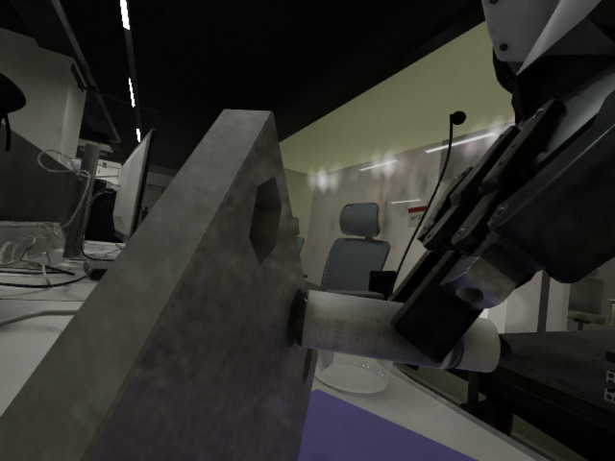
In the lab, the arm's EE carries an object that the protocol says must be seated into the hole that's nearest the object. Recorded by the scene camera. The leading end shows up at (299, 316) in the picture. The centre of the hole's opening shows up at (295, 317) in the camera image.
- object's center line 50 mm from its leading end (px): (417, 334)
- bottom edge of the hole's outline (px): (289, 347)
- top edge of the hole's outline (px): (300, 288)
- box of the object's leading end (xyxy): [294, 289, 304, 345]
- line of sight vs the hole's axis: 78°
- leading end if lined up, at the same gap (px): (299, 318)
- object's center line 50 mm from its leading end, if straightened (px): (420, 338)
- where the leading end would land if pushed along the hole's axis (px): (295, 316)
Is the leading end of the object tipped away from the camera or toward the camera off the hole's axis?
toward
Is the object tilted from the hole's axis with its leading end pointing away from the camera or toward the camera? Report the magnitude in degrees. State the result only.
toward, 6°
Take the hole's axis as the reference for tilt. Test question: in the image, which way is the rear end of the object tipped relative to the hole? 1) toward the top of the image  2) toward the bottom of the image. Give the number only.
1
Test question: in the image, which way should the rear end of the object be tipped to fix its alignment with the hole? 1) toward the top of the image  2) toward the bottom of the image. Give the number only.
2
